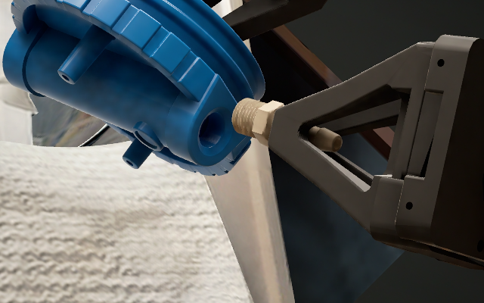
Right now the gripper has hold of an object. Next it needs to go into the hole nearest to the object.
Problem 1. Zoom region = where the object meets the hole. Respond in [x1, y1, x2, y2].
[140, 0, 340, 200]
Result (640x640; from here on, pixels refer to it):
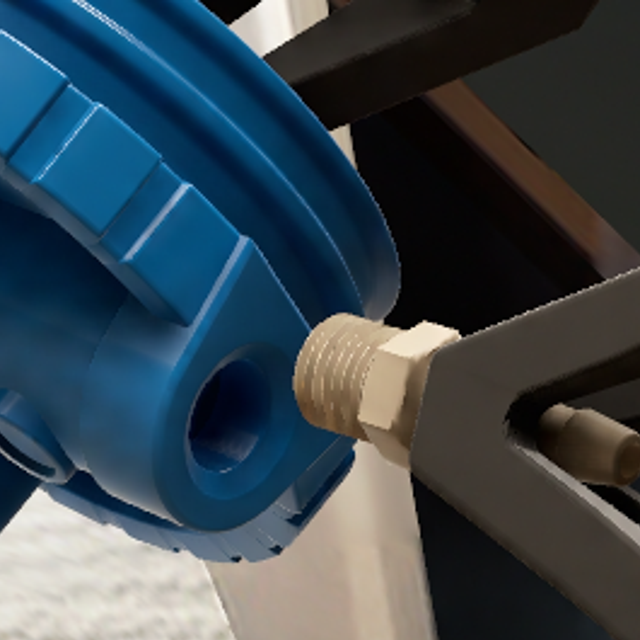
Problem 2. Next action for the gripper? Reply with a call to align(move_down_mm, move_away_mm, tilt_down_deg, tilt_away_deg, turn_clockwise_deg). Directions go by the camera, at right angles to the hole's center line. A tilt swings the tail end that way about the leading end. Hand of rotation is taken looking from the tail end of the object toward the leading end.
align(9.3, 6.5, 4, 0, 0)
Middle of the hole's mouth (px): (242, 421)
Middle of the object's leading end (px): (329, 369)
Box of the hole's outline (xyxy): [190, 350, 293, 491]
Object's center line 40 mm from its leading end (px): (599, 450)
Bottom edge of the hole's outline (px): (214, 489)
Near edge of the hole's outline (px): (197, 403)
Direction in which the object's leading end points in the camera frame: [-0.74, -0.24, 0.63]
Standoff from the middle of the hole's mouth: 15 mm
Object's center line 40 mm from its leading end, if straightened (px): (590, 473)
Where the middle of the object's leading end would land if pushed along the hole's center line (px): (239, 333)
